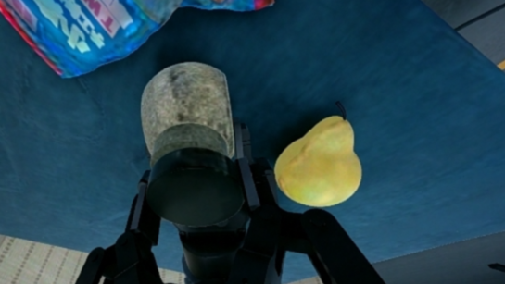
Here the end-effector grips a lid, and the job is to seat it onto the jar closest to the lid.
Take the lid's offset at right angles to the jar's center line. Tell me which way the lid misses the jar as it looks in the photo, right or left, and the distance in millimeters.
Right, 3.8 millimeters

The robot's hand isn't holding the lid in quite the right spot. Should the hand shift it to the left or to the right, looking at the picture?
It should shift it to the left.

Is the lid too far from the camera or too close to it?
Too far from the camera, by 2.9 mm.

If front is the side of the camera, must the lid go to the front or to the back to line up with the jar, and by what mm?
To the front, 2.9 mm.

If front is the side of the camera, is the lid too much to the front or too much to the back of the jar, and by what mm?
Too much to the back, 2.9 mm.

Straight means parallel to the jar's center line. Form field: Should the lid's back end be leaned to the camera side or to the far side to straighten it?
The back end should be leaned 5° to the far side.

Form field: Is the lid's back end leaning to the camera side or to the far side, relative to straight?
The back end leans 5° to the camera side.
